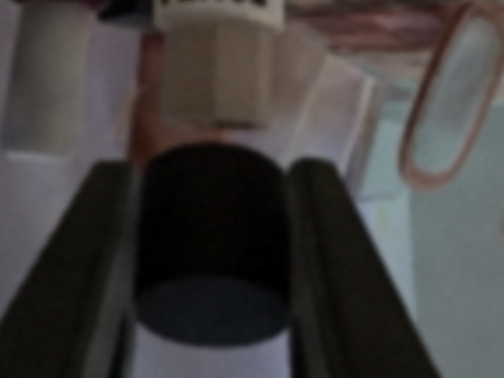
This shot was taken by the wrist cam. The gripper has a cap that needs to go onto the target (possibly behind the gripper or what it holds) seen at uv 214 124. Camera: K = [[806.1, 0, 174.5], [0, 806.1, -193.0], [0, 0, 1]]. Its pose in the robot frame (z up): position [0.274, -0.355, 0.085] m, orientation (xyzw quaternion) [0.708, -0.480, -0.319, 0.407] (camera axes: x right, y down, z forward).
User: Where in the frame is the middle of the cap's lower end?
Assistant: [213, 181]

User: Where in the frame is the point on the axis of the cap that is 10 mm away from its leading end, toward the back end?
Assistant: [213, 260]

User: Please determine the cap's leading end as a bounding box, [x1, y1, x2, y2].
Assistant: [138, 138, 289, 220]

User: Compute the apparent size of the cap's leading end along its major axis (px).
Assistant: 151 px

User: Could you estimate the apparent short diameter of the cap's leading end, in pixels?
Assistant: 82 px

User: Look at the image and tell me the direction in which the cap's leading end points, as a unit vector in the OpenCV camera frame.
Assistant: [0.05, -0.58, 0.81]

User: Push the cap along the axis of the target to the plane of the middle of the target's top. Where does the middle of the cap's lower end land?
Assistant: [215, 122]

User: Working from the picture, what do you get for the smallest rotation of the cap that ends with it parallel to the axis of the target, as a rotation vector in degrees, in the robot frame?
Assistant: [9, -25, 0]

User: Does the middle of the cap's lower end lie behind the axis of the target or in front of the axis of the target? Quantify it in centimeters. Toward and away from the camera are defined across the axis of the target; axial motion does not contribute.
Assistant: Can't tell exactly from this view: somewhere between 1.10 cm in front and 0.60 cm behind. I'd look again from closer, or from another side.

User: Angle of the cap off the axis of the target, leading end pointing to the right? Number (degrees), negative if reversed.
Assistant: -1.4

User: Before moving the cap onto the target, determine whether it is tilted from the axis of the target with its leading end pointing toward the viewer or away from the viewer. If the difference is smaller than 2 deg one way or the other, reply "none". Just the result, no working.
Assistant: away
